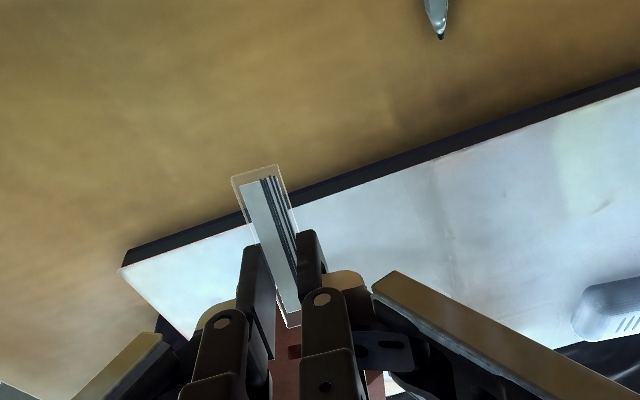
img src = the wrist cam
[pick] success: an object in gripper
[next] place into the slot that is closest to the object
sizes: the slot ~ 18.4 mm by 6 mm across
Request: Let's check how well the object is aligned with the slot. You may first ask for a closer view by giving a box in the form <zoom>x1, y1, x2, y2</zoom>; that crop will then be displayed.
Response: <zoom>180, 150, 430, 400</zoom>
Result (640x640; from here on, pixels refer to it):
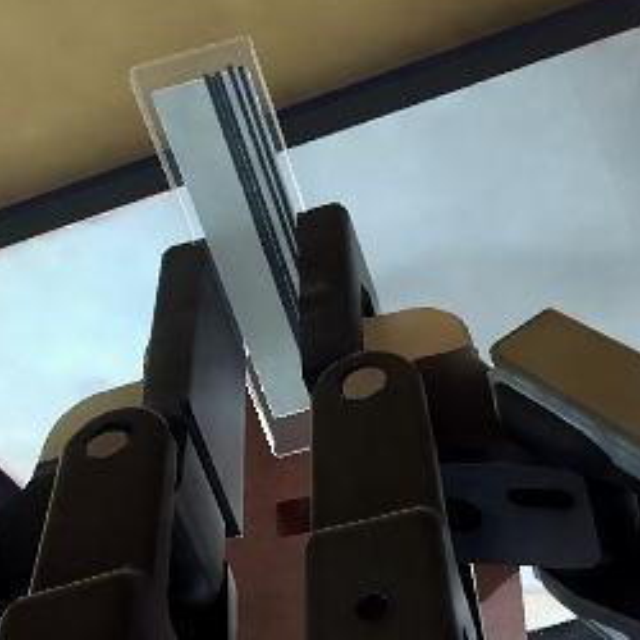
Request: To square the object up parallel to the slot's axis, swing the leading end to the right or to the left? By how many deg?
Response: 2° left
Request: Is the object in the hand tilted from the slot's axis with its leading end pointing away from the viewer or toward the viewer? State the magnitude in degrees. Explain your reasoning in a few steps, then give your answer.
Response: Leading end at (325, 437)
50 mm back along its center line: (228, 166)
If it were straight, that would be at (257, 218)
The difference has a component of 69.5 px away from the viewer
At about 5.13 px/mm, that's 69.5 / 5.13 = 13.5 mm
Its rear end leans asin(13.5 / 50) = 16° that way, so its leading end points toward the viewer
Answer: 16° toward
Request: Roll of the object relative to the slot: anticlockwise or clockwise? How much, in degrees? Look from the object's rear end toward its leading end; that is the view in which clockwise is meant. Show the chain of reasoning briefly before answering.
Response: Across its leading end, its midline runs from (274, 451) to (375, 424)
Matched to the slot, that would run from (274, 450) to (375, 424)
So it's rolled about 1° anticlockwise
Answer: 1° anticlockwise
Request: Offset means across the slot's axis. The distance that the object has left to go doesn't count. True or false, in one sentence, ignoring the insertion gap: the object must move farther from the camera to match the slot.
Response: False, it must not move farther from the camera.
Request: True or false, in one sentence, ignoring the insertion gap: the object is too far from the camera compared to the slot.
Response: True, it is too far from the camera.
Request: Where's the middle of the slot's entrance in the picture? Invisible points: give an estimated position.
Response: (334, 508)
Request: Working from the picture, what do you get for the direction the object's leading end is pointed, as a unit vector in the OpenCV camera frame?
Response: [0.25, 0.87, 0.43]
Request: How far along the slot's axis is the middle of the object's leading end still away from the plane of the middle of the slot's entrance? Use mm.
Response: 6.8 mm
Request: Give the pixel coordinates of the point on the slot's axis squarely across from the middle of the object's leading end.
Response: (326, 485)
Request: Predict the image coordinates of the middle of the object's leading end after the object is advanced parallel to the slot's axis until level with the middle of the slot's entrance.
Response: (332, 461)
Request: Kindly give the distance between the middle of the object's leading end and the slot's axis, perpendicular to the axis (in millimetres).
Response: 8.3
